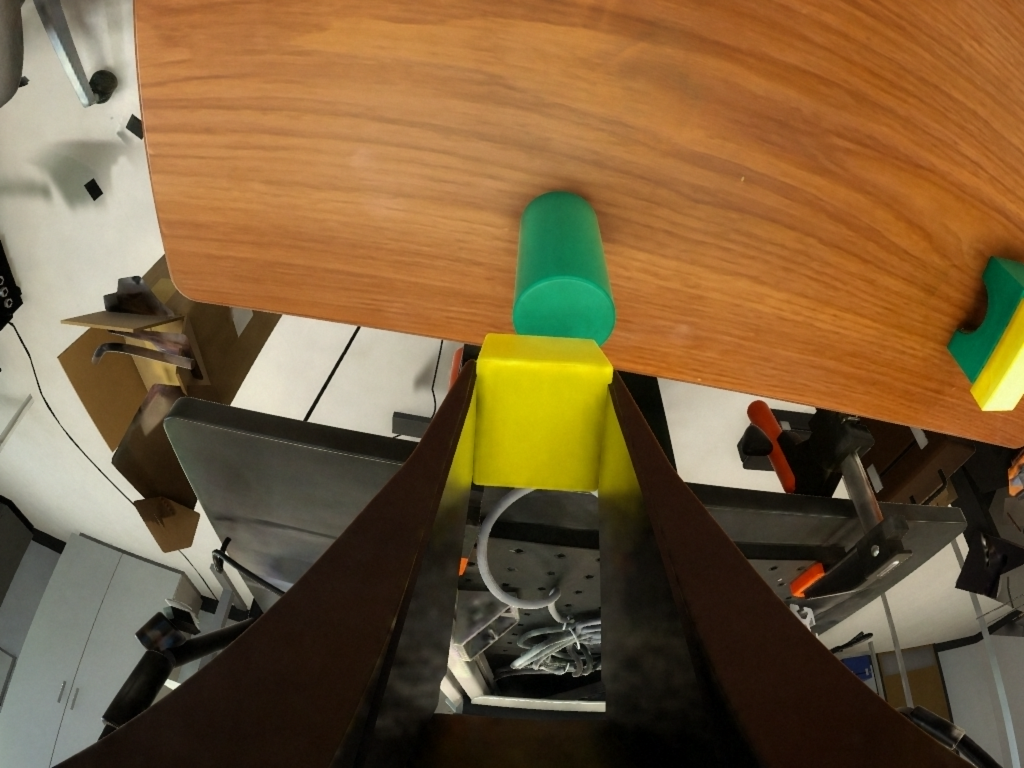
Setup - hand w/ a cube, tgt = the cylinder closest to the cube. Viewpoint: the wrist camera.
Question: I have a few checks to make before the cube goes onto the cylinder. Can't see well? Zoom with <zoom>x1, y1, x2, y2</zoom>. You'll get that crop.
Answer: <zoom>350, 190, 720, 560</zoom>
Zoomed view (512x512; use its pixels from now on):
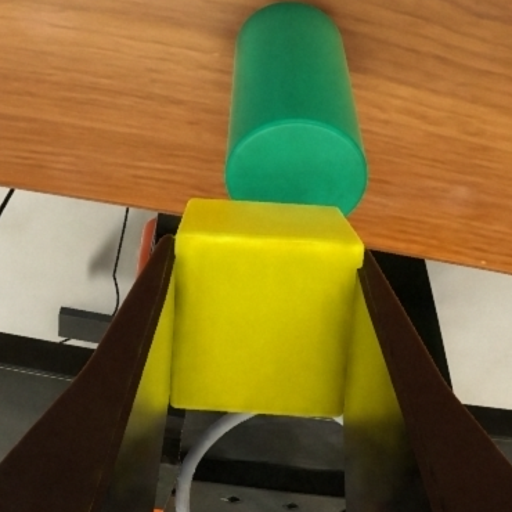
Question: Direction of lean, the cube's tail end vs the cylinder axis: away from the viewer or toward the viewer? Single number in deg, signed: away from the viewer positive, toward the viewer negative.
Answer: -27
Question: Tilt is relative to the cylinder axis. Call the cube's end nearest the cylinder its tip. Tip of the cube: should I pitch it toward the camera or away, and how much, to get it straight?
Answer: Toward, 27°
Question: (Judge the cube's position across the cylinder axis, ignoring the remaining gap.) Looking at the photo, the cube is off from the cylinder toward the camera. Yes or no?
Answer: No
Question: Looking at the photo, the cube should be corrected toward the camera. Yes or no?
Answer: Yes
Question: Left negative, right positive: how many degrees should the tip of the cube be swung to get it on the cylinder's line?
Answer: 2°
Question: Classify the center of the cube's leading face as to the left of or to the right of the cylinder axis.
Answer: left
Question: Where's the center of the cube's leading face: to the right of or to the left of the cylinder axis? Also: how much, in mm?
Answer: 7.6 mm left
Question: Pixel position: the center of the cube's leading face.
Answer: (258, 277)
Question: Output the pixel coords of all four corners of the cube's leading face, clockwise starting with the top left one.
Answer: (188, 195), (340, 205), (324, 353), (181, 344)
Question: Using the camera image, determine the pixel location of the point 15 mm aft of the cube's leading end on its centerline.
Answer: (259, 303)
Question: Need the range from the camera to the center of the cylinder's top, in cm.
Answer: 14.5 cm
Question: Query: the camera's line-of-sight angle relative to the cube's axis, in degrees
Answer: 17
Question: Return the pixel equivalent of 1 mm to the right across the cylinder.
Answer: 4.9
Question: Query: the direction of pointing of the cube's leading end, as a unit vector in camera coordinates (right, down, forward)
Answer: [0.03, -0.29, 0.96]
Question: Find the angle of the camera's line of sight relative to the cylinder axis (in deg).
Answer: 37
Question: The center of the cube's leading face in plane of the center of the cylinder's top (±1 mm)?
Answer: no
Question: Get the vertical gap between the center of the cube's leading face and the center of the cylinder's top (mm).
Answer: 18.1
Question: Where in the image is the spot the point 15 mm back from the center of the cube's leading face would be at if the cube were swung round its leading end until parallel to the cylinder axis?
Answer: (257, 336)
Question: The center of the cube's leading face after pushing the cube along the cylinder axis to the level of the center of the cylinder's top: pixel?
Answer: (260, 217)
